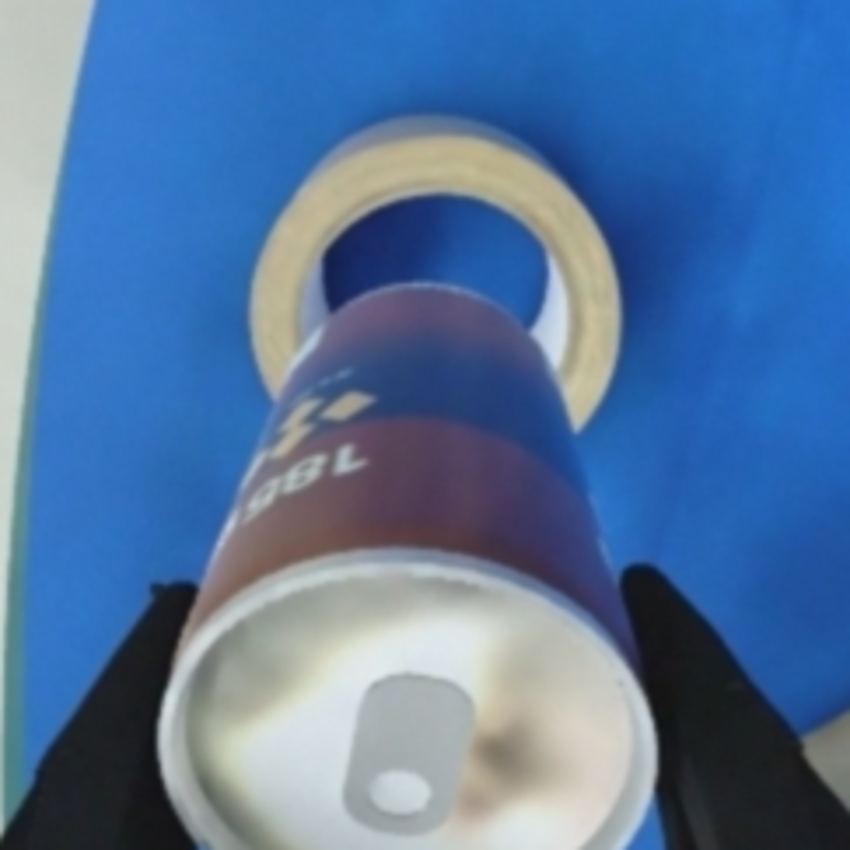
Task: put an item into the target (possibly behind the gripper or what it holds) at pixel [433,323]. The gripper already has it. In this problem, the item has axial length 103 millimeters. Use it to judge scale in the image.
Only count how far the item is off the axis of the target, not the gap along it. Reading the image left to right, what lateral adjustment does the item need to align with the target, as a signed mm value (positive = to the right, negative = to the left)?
+1.6 mm

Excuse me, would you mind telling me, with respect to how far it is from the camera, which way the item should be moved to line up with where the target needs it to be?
Farther from the camera

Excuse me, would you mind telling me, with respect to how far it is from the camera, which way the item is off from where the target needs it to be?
Too near the camera
